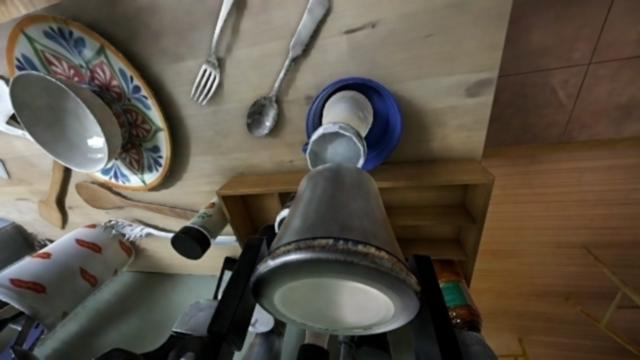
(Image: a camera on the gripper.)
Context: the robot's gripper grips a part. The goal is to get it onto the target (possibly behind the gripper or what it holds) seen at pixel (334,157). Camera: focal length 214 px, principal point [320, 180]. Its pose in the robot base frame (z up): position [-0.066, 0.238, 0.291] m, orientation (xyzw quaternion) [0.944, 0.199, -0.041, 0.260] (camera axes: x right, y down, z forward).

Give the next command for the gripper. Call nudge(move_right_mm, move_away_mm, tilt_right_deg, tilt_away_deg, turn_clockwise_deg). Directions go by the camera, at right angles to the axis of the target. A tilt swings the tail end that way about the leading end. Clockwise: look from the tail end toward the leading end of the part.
nudge(-8.5, -6.3, -6, -8, 0)
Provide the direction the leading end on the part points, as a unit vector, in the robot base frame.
[-0.13, 0.12, -0.98]
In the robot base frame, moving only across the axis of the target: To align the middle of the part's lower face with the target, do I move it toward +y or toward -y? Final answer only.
+y
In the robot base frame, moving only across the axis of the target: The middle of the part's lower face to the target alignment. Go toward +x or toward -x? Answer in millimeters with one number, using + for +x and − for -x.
-9.5
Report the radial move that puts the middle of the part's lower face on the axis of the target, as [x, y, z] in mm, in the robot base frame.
[-9.5, 4.6, 0.0]
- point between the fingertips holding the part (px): [335, 245]
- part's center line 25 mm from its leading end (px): [336, 228]
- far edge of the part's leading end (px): [330, 221]
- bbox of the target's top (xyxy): [306, 128, 364, 183]
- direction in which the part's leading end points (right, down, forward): [0.10, -0.61, 0.79]
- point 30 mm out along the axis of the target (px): [328, 176]
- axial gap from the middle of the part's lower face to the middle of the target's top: 39.7 mm
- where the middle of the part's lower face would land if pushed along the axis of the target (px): [343, 167]
